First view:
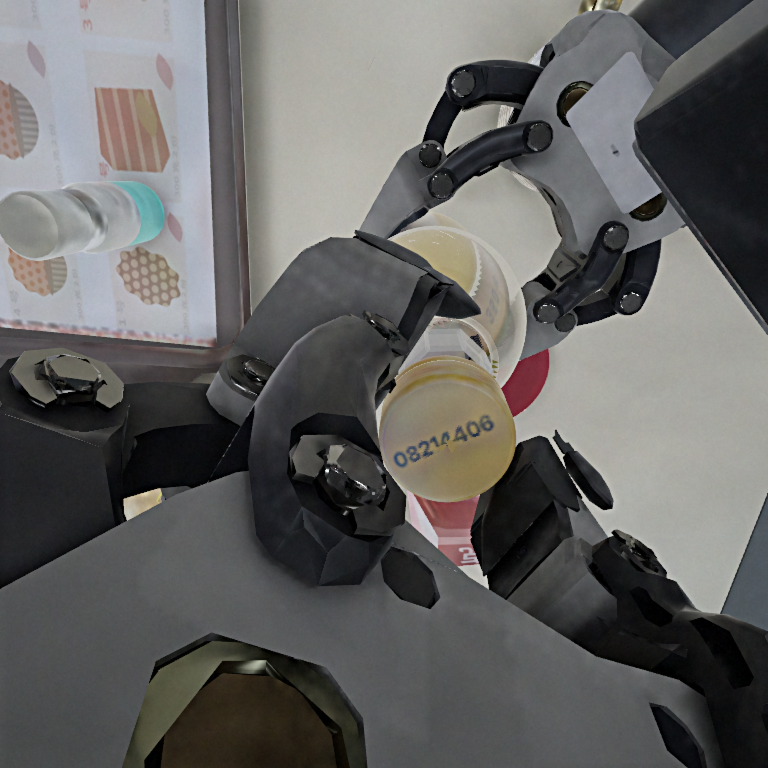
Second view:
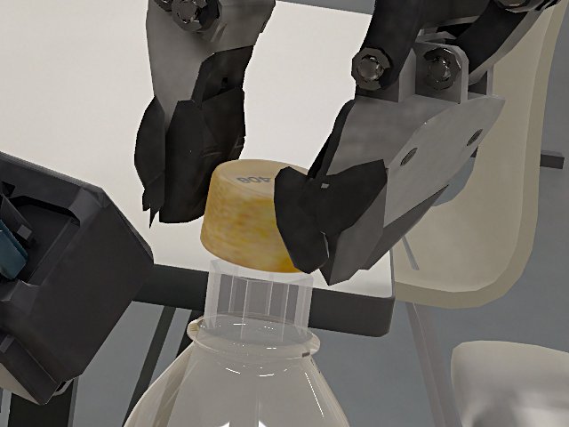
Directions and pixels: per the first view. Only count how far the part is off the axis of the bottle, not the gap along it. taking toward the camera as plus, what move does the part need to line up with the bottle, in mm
+5 mm
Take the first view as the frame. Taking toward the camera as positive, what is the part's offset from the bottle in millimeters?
-5 mm
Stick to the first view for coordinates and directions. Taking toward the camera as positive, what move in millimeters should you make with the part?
5 mm
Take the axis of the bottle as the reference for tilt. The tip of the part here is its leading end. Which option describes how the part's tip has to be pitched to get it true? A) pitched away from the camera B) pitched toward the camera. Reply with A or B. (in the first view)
B
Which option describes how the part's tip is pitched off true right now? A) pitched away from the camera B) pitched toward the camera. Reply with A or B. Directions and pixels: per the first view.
A
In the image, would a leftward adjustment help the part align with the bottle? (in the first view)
No
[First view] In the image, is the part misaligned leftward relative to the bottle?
Yes
